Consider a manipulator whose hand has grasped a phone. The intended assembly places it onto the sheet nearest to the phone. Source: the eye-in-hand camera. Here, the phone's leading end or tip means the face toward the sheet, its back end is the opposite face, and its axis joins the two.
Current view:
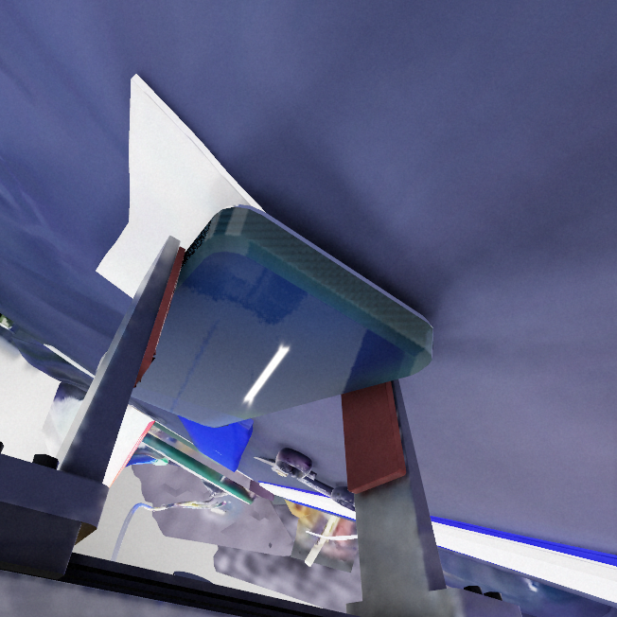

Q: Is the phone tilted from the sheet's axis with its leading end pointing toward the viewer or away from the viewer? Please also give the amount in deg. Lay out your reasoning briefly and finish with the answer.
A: Leading end at (223, 347)
10 mm back along its center line: (216, 368)
If it were straight, that would be at (211, 366)
The difference has a component of 0.9 px toward the viewer
At about 0.6 px/mm, that's 0.9 / 0.6 = 1.5 mm
Its back end leans asin(1.5 / 10) = 9° that way, so its leading end points away from the viewer
Final answer: 9° away

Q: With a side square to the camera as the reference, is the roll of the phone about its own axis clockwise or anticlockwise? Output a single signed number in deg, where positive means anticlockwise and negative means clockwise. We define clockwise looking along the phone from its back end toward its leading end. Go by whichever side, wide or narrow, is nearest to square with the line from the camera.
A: -20

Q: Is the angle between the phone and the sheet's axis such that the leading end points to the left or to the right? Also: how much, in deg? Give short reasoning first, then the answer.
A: Leading end at (223, 347)
10 mm back along its center line: (216, 368)
If it were straight, that would be at (211, 366)
The difference has a component of 5.1 px to the right
At about 2.37 px/mm, that's 5.1 / 2.37 = 2.2 mm
Its back end leans asin(2.2 / 10) = 13° that way, so its leading end points to the left
Final answer: 13° left

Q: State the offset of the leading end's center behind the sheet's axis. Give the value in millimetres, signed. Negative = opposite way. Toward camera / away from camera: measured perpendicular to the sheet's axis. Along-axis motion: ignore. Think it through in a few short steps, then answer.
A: Leading end at (223, 347), sheet at (197, 288)
Gap along the axis ≈ 21.9 mm
Pushed straight on, it lands at (247, 308)
Its miss has a component of 11.8 px toward the viewer
Scale that way ≈ 0.84 px/mm
Offset = 11.8 / 0.84 = 14.0 mm
Final answer: -14.0

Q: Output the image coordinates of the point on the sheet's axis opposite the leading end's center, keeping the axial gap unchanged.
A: (172, 325)

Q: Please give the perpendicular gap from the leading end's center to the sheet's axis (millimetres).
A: 28.0
